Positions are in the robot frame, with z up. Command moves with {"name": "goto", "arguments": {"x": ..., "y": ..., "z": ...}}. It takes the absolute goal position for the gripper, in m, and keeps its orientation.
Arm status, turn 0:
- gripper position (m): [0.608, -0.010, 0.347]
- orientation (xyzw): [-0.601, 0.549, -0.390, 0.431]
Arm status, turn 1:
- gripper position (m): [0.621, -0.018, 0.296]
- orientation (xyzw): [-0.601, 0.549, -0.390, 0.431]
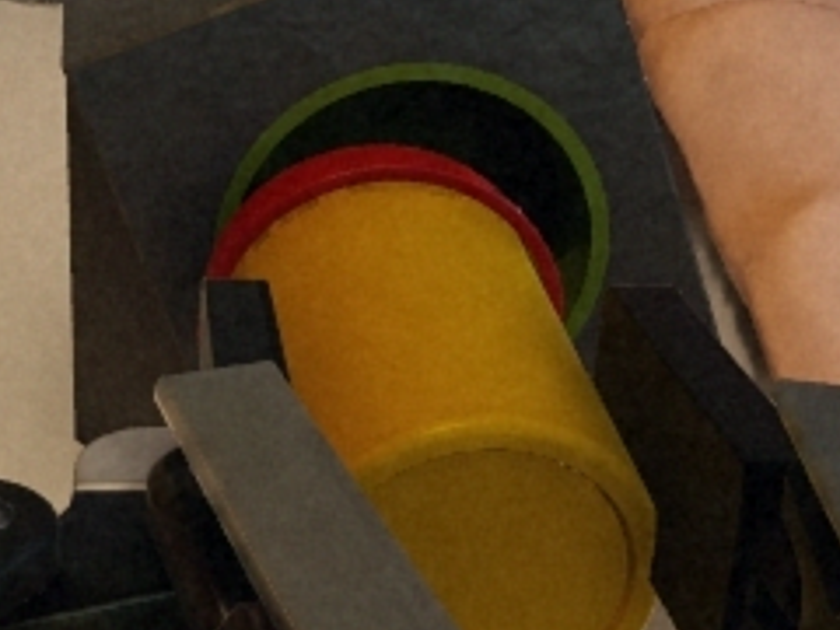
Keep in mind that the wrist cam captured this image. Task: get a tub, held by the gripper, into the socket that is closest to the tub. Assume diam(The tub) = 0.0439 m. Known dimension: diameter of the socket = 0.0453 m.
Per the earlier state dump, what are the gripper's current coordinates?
[0.621, -0.018, 0.296]
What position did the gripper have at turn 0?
[0.608, -0.010, 0.347]
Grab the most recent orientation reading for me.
[-0.601, 0.549, -0.390, 0.431]
